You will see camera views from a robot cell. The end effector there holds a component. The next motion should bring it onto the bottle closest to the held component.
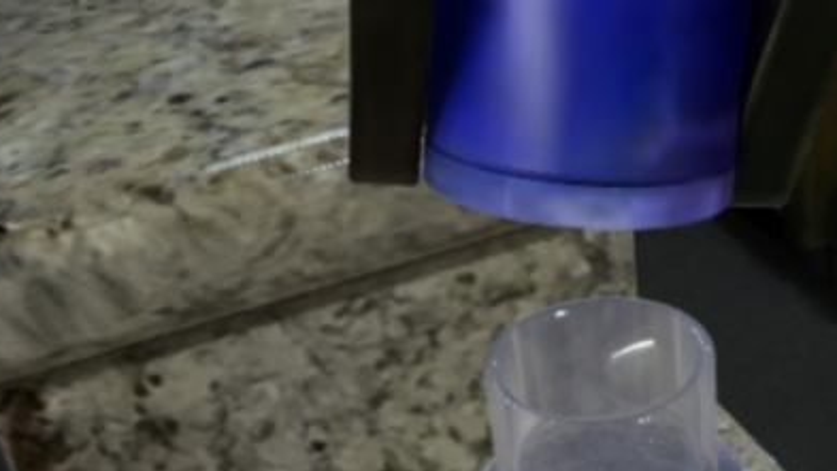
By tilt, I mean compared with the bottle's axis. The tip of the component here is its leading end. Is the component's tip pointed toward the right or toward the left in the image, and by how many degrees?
Toward the left, 10°

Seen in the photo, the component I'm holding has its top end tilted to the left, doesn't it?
No

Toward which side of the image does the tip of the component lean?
Left

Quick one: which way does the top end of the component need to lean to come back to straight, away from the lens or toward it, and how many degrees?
Toward the lens, 12°
